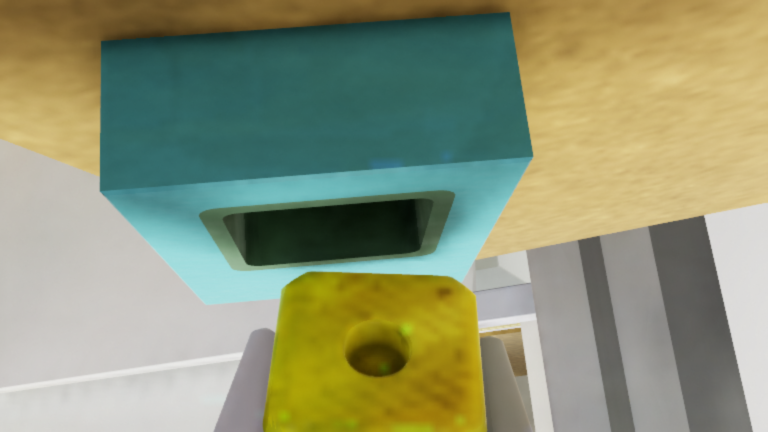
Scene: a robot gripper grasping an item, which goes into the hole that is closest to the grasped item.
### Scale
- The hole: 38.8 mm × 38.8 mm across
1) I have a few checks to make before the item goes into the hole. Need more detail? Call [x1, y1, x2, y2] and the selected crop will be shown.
[180, 12, 600, 432]
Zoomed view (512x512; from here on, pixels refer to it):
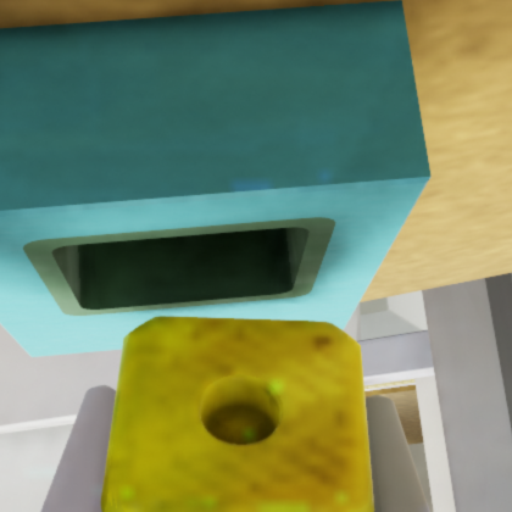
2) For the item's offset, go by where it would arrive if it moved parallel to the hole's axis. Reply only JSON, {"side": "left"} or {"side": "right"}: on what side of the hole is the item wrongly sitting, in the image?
{"side": "right"}
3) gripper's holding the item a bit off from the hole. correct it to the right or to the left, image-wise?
to the left
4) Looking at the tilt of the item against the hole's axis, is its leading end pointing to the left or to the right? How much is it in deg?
6° right
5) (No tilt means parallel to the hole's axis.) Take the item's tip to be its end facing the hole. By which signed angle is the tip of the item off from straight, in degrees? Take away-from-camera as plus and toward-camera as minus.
+28°
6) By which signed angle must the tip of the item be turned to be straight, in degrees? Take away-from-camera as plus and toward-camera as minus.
-28°
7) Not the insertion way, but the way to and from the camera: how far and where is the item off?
7.6 mm too far from the camera
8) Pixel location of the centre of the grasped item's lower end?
(240, 382)
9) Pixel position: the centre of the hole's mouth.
(184, 272)
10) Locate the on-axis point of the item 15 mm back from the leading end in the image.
(238, 458)
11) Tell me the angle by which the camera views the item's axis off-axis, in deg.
53
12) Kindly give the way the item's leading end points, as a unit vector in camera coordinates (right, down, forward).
[0.02, -0.71, 0.71]
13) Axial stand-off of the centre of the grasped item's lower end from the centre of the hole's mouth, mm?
17.8 mm
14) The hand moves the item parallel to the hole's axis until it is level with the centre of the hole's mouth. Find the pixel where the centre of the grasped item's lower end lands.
(230, 281)
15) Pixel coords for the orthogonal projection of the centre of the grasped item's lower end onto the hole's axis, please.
(193, 378)
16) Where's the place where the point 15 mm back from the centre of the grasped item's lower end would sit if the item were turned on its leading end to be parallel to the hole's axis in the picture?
(248, 472)
